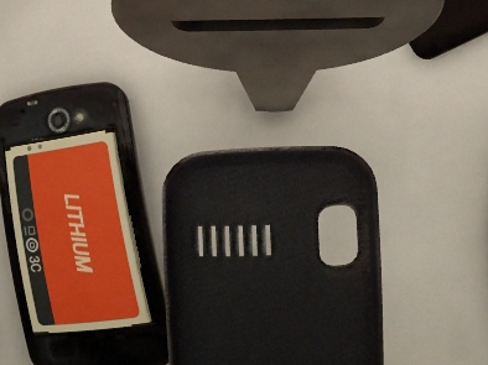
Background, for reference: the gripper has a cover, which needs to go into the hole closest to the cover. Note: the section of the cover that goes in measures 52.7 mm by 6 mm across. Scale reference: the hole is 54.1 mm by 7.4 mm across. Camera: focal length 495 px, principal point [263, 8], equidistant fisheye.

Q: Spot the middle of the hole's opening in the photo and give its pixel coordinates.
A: [278, 24]

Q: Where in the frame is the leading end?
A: [267, 147]

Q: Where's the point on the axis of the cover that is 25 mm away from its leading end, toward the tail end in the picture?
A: [271, 246]

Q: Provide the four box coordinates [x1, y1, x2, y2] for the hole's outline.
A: [172, 17, 382, 31]

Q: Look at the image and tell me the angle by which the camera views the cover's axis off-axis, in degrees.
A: 86

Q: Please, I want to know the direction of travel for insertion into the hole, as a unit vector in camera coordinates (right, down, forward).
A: [-0.01, -0.91, 0.42]

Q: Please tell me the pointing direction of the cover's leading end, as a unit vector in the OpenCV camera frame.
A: [-0.04, -0.94, 0.34]

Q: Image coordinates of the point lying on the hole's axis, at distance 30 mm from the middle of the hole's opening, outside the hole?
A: [281, 141]

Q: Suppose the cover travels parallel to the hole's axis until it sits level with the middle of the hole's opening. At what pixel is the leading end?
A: [265, 34]

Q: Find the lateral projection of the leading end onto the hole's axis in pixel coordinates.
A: [281, 143]

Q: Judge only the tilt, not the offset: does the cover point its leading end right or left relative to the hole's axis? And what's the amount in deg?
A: 1 deg left

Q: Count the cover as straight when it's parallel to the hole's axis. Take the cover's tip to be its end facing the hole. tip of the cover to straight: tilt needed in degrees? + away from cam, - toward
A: +5°

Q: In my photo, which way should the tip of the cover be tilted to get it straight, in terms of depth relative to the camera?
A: Away from the camera

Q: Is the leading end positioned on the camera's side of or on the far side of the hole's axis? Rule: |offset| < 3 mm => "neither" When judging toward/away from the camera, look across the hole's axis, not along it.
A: Far side

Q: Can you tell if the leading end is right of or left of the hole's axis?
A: Left

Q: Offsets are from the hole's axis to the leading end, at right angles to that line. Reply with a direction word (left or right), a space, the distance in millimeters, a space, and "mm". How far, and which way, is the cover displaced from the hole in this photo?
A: left 3 mm
